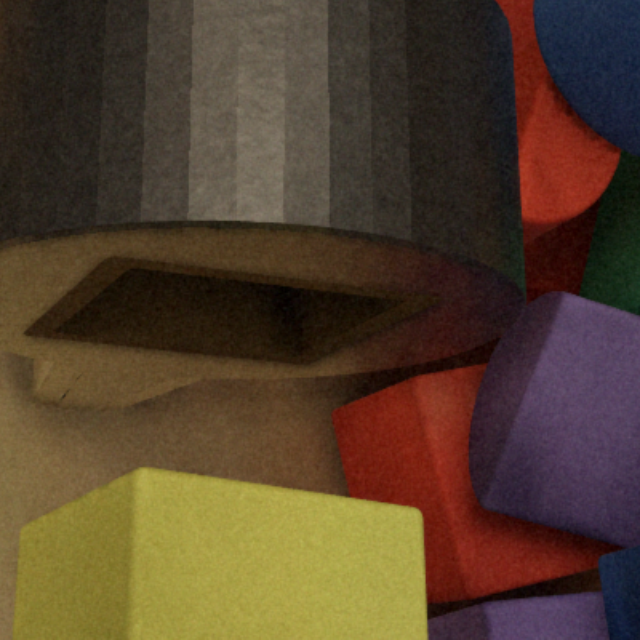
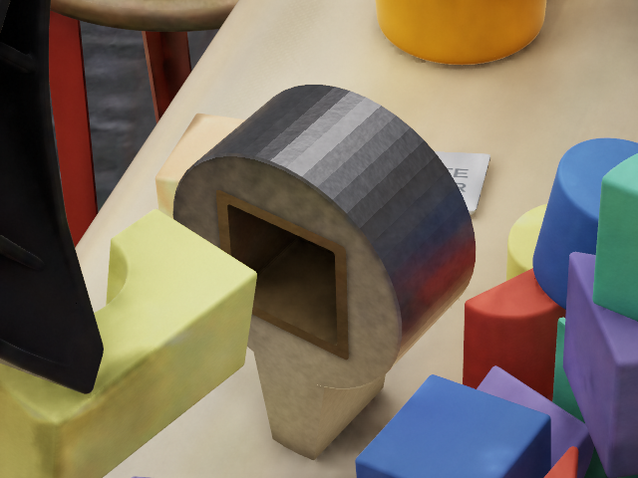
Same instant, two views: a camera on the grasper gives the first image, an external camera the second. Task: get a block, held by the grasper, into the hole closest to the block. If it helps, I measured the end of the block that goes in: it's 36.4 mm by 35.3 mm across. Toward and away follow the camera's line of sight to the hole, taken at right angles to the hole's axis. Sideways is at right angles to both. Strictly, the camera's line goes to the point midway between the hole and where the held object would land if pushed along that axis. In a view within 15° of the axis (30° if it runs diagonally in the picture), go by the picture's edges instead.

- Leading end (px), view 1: (214, 514)
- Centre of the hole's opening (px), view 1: (221, 317)
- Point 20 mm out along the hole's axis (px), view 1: (218, 466)
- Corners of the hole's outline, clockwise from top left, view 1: (52, 332), (130, 267), (407, 301), (293, 357)
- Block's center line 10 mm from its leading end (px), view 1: (212, 601)
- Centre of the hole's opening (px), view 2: (282, 275)
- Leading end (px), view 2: (201, 286)
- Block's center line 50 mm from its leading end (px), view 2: (73, 379)
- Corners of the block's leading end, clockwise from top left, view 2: (156, 205), (260, 271), (246, 365), (147, 300)
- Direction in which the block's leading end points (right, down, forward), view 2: [0.61, -0.46, 0.64]
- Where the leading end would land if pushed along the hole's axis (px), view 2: (263, 229)
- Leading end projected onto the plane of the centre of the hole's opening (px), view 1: (218, 286)
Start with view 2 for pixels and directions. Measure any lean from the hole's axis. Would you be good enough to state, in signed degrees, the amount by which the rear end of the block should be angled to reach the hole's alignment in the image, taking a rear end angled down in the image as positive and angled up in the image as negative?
+4.8°
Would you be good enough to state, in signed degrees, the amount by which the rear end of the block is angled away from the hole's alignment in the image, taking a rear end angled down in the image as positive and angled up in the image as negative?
-4.8°
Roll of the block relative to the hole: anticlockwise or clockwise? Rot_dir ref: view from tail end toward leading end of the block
Clockwise
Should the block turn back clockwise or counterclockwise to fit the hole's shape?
counterclockwise
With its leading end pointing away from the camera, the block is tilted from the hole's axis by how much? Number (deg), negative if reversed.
3.4
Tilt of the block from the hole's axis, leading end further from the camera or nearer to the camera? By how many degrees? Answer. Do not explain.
Further, 3.4 deg
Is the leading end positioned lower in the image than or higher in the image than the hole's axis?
Higher
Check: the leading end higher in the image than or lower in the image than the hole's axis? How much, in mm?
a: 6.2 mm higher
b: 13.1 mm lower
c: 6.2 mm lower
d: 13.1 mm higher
d
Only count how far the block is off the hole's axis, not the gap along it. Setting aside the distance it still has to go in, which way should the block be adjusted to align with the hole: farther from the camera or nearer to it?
Farther
